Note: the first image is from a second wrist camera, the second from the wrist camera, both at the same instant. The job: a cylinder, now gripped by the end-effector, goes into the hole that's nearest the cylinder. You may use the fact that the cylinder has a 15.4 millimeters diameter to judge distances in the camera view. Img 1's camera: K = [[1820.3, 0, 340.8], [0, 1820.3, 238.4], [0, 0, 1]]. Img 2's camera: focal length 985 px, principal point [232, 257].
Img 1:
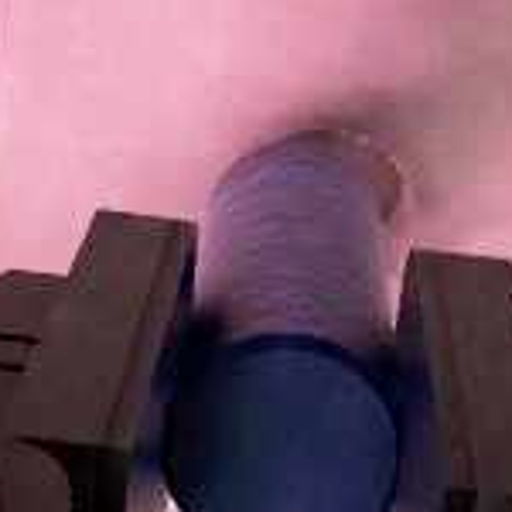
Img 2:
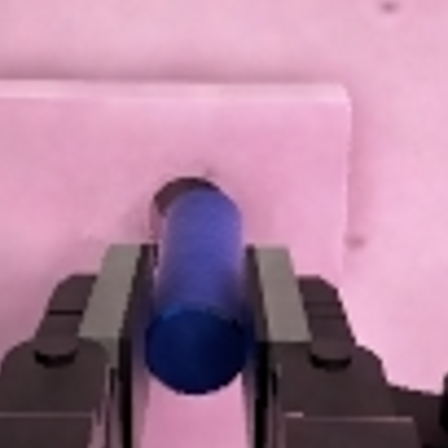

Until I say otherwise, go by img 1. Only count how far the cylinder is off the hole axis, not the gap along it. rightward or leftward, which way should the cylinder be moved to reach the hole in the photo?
rightward
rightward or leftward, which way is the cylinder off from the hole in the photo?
leftward
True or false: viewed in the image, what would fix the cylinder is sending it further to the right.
True
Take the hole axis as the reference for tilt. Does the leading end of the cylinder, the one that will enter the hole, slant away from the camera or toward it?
away
